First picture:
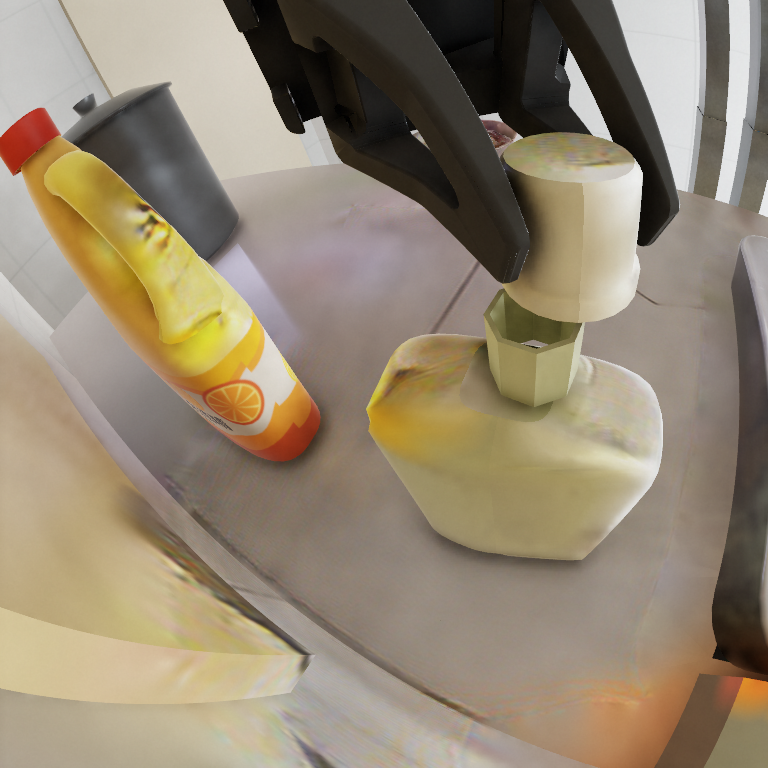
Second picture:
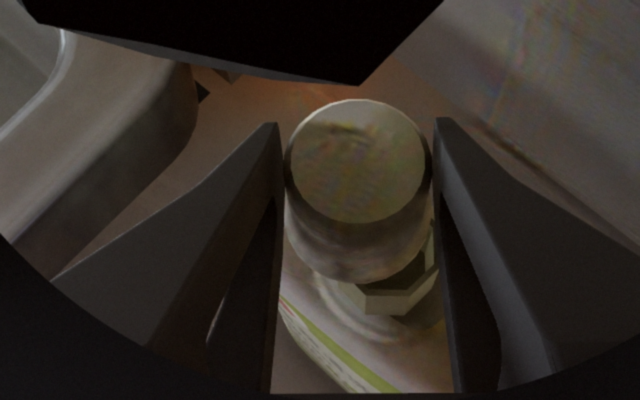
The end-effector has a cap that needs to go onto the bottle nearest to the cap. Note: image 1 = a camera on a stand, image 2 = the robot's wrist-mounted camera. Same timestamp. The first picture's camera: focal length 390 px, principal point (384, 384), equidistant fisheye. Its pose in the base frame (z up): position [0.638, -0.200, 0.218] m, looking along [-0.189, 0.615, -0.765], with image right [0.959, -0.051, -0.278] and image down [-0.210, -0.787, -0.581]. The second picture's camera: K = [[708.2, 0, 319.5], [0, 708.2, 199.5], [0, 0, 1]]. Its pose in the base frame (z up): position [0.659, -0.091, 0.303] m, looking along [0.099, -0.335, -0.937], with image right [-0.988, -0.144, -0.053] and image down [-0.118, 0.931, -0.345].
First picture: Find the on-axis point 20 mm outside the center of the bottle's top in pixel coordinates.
(533, 242)
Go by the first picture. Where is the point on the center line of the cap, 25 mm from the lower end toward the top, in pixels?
(569, 161)
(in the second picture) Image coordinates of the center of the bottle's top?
(387, 244)
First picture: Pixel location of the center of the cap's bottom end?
(568, 271)
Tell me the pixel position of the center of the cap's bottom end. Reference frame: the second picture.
(356, 212)
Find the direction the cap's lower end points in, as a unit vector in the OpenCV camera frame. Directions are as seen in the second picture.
[0.04, 0.36, 0.93]
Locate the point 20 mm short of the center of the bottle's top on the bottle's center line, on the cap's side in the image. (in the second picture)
(391, 215)
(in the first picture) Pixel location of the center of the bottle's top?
(534, 313)
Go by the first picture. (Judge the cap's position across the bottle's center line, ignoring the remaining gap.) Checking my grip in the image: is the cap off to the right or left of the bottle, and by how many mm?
Right, 7.4 mm
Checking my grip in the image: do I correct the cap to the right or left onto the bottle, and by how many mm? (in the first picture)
Left, 7.4 mm
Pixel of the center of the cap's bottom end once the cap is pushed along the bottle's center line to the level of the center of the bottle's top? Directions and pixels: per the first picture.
(565, 314)
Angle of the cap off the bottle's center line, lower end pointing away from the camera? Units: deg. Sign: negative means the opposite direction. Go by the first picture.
1
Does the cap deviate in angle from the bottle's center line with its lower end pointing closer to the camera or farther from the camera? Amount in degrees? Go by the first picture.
farther, 1°
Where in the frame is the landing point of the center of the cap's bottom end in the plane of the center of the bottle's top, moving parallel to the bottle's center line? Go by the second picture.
(356, 231)
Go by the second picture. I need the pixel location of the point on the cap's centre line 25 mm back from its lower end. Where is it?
(357, 163)
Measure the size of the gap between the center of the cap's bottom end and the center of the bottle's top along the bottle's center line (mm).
12.7 mm
